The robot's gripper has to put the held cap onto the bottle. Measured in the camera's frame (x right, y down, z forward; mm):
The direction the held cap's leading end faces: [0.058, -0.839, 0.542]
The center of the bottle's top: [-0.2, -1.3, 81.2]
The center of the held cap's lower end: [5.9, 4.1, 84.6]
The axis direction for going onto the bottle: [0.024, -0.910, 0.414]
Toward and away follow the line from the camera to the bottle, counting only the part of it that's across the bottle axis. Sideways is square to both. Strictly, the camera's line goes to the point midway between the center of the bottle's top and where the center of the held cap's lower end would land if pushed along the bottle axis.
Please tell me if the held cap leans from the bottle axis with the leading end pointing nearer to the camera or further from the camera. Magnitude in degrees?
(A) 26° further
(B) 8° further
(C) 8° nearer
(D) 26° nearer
B

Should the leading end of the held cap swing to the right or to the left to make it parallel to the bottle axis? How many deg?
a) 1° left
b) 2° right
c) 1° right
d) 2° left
d

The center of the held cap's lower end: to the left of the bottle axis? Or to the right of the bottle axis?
Right

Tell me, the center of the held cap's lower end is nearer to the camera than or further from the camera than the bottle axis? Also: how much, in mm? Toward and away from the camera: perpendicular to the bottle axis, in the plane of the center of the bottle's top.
5 mm further
